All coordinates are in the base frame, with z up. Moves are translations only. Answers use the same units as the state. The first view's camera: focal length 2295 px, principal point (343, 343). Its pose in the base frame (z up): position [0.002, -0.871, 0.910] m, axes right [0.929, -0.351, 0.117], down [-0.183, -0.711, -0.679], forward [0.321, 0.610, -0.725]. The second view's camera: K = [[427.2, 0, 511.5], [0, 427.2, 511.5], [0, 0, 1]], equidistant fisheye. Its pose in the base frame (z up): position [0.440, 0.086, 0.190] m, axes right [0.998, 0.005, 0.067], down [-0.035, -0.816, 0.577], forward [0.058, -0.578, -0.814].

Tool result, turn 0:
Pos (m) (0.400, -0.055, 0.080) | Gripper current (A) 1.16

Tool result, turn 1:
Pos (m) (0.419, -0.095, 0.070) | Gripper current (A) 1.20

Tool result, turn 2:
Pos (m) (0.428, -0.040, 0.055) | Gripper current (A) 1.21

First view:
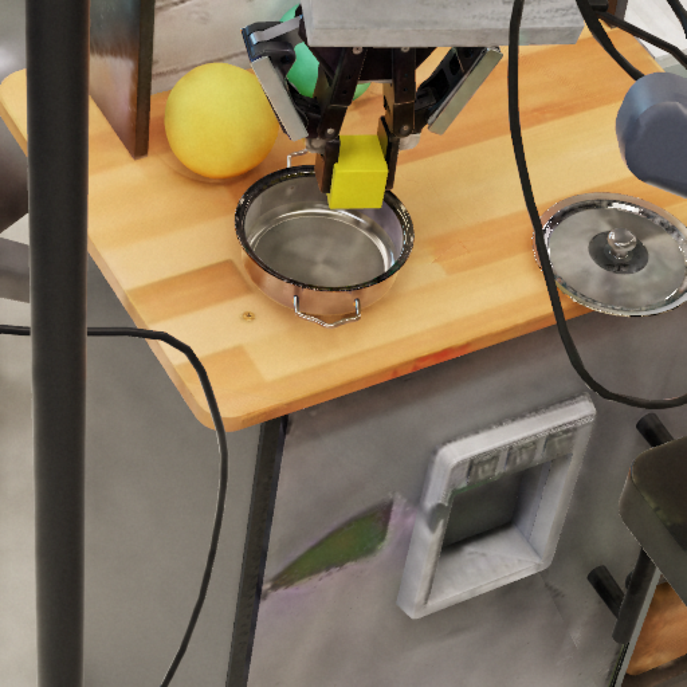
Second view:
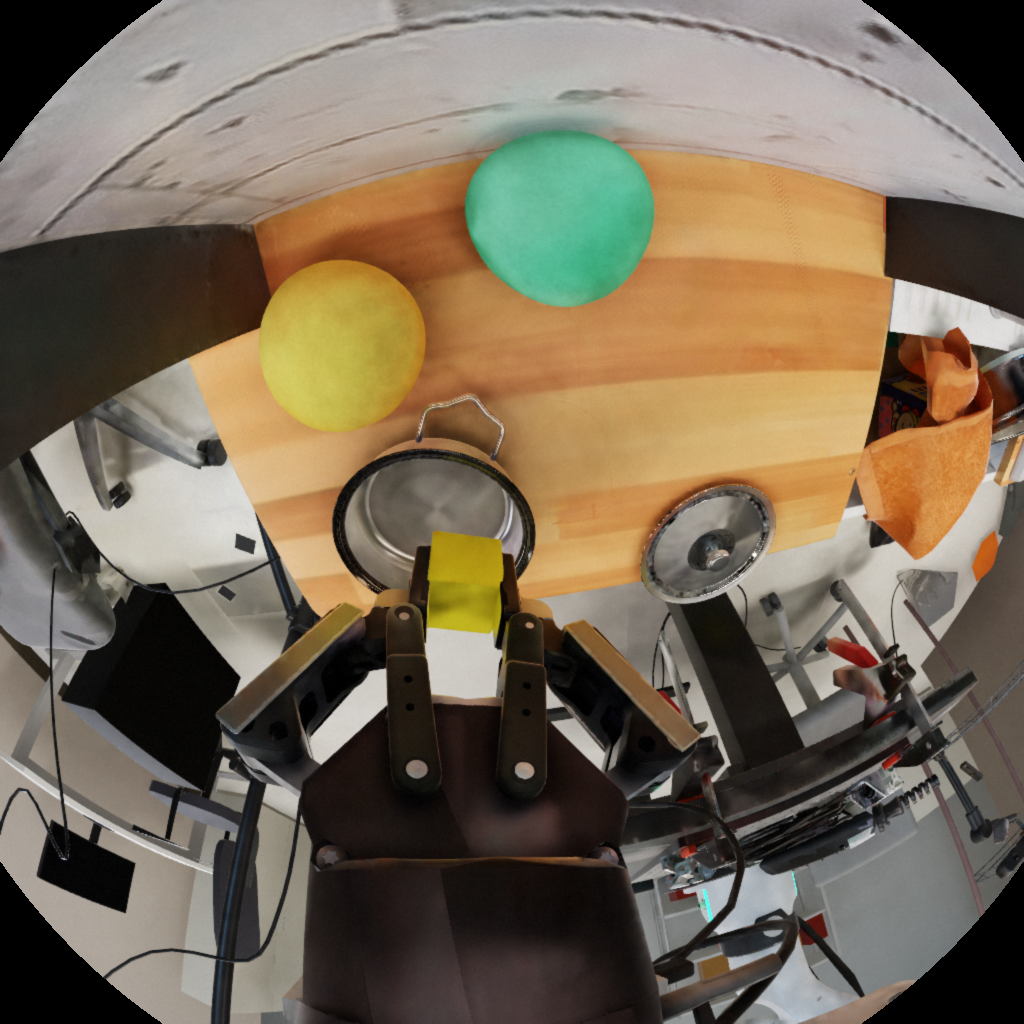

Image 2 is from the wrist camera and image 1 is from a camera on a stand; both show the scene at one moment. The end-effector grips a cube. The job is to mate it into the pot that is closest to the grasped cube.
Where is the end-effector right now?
(0.428, -0.040, 0.055)
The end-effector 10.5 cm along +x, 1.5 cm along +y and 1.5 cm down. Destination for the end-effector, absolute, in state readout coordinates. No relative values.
(0.533, -0.025, 0.040)
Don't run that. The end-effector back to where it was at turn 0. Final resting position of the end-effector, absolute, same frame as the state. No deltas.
(0.400, -0.055, 0.080)
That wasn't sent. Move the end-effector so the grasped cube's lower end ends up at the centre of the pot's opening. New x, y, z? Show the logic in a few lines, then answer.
Now at (0.428, -0.040, 0.055)
Move by (-0.016, -0.005, -0.019)
x: 0.428 - 0.016 = 0.412
y: -0.040 - 0.005 = -0.045
z: 0.055 - 0.019 = 0.036
So: (0.412, -0.045, 0.036)
